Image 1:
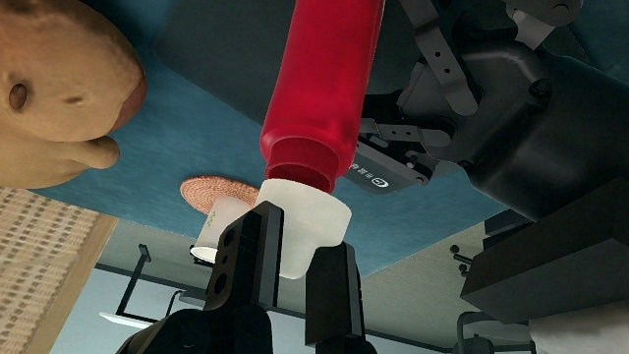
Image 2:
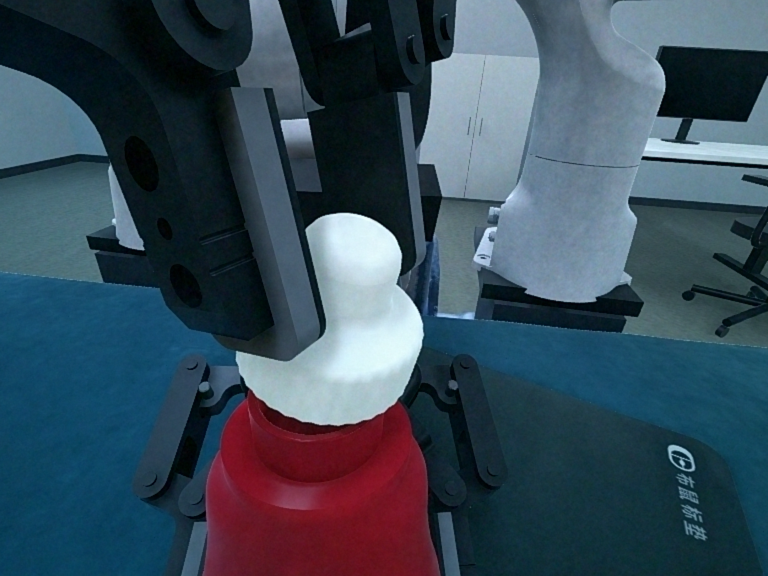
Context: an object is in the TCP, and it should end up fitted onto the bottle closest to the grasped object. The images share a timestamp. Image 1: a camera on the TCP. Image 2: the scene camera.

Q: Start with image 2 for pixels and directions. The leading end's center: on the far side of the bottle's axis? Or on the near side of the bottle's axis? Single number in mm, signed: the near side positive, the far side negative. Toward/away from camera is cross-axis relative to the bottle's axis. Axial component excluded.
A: -4
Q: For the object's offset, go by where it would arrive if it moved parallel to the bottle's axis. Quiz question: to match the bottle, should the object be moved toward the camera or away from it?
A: Toward it
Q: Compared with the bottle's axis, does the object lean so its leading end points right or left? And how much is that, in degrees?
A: Left, 11°
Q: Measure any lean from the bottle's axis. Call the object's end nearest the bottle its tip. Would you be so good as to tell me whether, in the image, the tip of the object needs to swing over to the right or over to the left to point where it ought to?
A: It needs to swing 11° over to the right.
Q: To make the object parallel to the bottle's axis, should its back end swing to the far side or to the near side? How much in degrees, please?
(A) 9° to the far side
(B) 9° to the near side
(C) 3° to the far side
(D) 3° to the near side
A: A
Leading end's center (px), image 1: [307, 199]
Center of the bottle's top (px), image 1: [299, 182]
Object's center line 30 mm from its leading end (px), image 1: [281, 269]
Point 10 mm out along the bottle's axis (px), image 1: [294, 203]
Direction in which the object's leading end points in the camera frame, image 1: [0.33, -0.89, 0.32]
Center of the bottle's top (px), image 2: [318, 386]
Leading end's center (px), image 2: [326, 351]
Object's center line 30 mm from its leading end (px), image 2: [355, 236]
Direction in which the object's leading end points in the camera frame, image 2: [-0.26, 0.79, 0.55]
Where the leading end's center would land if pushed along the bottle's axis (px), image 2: [327, 372]
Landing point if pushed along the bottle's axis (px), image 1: [309, 186]
